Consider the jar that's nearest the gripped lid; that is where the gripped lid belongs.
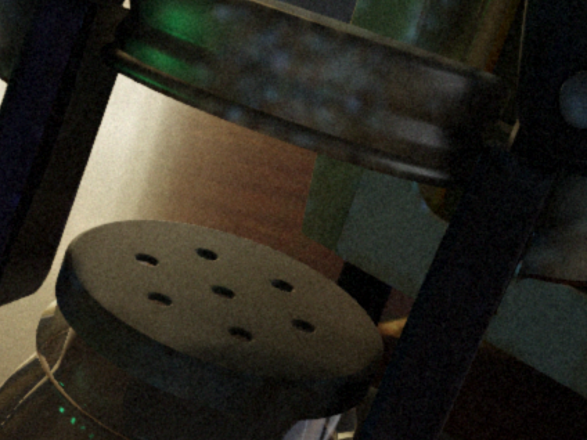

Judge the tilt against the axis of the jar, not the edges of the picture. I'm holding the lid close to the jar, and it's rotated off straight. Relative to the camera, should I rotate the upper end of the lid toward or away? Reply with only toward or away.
toward
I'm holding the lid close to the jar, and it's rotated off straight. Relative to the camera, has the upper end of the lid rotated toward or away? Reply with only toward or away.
away
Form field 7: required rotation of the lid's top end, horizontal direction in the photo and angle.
Left, 3°
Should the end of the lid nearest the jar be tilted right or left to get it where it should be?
right
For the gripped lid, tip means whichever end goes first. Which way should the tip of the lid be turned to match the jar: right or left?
Right
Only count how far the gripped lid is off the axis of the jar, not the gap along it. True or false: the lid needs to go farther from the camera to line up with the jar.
True
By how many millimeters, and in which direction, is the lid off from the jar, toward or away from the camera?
2.5 mm toward the camera
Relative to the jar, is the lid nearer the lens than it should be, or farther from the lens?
Nearer
